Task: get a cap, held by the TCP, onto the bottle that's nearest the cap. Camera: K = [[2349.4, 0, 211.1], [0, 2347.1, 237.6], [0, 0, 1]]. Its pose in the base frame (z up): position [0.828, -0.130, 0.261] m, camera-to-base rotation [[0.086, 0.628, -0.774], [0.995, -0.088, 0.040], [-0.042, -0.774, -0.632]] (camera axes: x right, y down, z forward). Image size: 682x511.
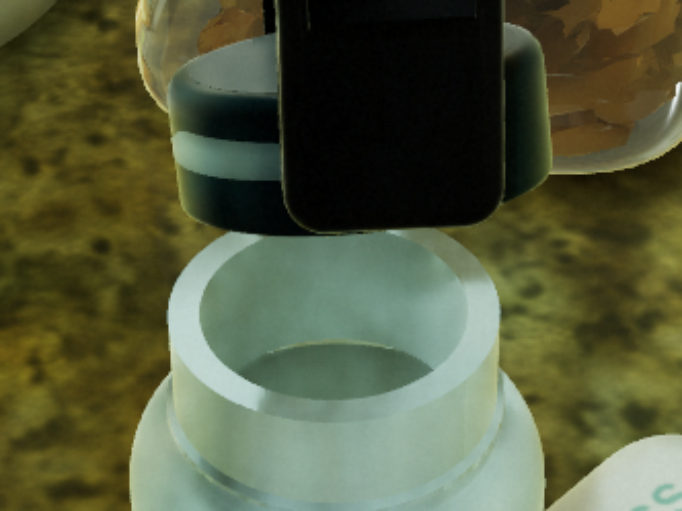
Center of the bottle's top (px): (333, 307)
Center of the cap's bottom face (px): (365, 183)
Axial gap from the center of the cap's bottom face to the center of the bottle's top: 21 mm
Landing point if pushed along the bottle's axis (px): (365, 324)
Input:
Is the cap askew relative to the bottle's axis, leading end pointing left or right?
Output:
Right
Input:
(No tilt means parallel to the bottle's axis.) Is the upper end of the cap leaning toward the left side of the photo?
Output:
Yes
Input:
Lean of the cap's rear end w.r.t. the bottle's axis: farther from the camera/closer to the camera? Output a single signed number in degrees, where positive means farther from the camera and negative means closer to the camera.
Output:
23
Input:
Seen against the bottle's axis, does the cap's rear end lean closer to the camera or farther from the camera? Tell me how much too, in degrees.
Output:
23 deg farther
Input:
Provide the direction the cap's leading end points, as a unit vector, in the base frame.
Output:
[0.40, 0.05, -0.92]
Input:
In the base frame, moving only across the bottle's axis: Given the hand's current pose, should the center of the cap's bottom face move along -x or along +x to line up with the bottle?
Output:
-x
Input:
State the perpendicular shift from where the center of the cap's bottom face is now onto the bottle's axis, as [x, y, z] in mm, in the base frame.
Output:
[-3.4, -3.3, 0.0]
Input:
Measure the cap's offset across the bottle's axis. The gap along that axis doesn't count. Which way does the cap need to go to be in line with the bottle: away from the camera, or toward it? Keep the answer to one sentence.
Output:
It needs to go away from the camera.
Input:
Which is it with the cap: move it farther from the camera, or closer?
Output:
Move it farther from the camera, 3 mm.
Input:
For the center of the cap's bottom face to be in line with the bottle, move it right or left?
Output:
Left
